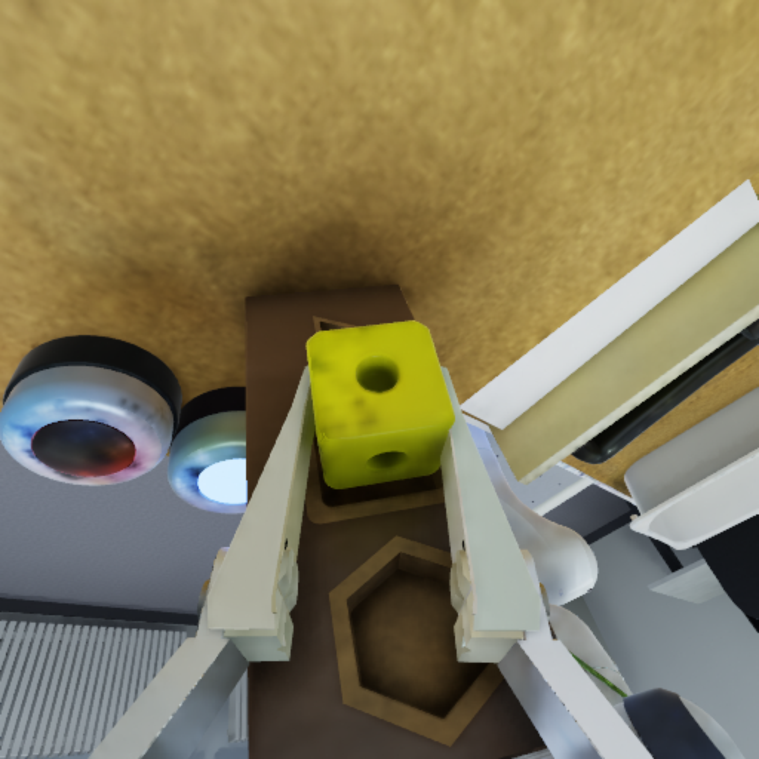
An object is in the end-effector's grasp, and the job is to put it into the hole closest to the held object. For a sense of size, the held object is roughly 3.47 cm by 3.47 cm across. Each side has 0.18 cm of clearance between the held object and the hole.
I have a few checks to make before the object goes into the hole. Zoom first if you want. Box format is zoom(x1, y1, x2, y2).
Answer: zoom(240, 270, 560, 590)
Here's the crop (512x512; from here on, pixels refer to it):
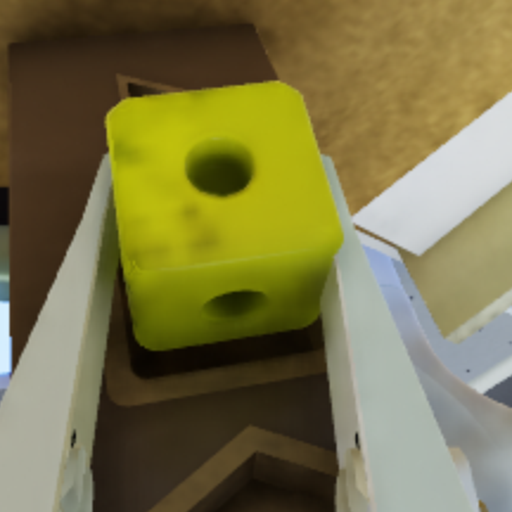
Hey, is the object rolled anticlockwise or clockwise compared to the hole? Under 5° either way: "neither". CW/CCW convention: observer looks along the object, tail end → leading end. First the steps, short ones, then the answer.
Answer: Across its leading end, its midline runs from (129, 274) to (297, 250)
Matched to the hole, that would run from (130, 276) to (296, 248)
So it's rolled about 1° clockwise
=> neither
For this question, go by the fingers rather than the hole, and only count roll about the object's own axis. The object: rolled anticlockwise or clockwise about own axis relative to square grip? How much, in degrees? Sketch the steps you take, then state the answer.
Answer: Across its leading end, its midline runs from (129, 274) to (297, 250)
Square in the fingers, that would run from (129, 260) to (299, 263)
So it's rolled about 10° anticlockwise
=> anticlockwise, 10°
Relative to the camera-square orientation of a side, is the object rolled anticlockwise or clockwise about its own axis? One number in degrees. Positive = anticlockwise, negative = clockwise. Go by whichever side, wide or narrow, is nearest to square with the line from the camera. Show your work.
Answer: Across its leading end, its midline runs from (129, 274) to (297, 250)
Square to the camera, that would run from (129, 257) to (299, 266)
So it's rolled about 13° anticlockwise
=> 13
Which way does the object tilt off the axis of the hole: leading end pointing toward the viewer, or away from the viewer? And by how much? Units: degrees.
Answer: away, 13°
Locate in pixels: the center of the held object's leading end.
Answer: (214, 262)
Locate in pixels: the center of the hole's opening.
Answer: (213, 284)
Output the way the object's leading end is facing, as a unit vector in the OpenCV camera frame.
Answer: [-0.03, 0.55, 0.83]
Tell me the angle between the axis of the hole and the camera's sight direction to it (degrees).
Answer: 38°
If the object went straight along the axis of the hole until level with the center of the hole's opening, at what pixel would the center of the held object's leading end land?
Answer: (213, 283)
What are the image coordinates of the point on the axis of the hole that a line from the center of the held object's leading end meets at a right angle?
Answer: (215, 263)
